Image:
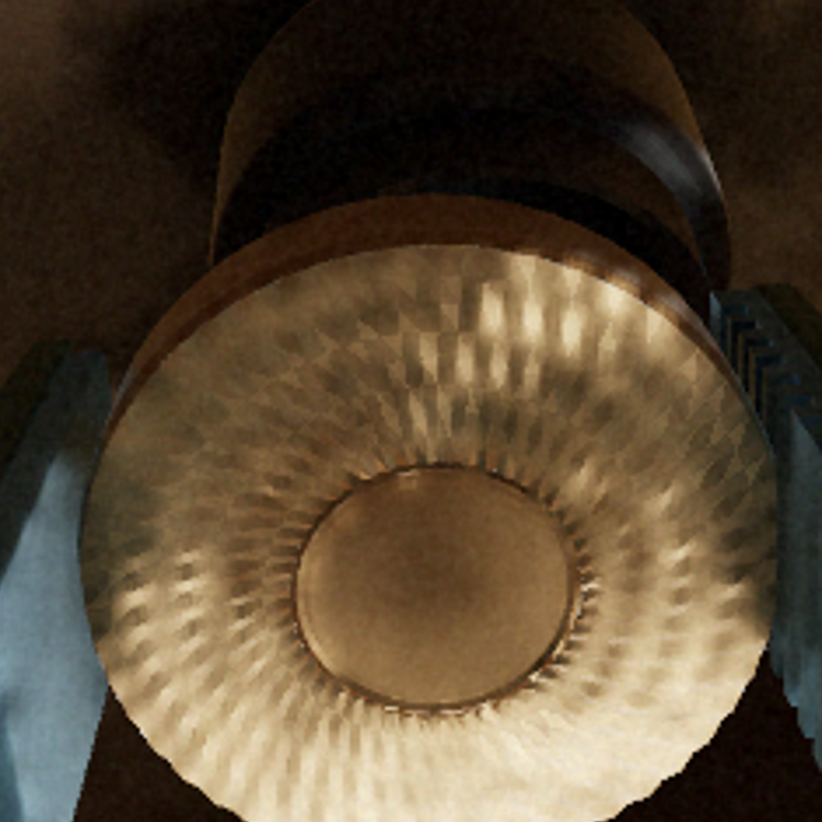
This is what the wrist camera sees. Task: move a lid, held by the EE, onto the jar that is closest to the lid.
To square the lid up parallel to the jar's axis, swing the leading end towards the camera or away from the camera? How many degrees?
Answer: Towards, 17.0°
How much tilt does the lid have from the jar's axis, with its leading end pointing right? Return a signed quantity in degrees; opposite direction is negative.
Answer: -1.2
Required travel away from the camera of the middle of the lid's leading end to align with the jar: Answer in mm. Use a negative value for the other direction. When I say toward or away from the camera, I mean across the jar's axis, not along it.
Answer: 4.2
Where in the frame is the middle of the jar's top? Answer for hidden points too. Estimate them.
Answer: (481, 372)
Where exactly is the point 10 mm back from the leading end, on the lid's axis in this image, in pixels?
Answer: (433, 569)
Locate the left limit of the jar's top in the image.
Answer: (241, 395)
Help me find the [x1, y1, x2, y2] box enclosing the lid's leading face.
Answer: [100, 192, 753, 779]
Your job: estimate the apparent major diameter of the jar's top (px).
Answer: 483 px
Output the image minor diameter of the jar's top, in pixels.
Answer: 373 px
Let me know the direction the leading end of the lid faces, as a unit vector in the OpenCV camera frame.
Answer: [-0.03, -0.37, 0.93]
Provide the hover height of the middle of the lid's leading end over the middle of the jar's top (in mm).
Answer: 22.4 mm
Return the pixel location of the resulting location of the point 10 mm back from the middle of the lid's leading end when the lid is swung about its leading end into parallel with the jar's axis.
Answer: (434, 599)
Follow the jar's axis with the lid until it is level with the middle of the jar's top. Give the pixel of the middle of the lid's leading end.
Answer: (416, 345)
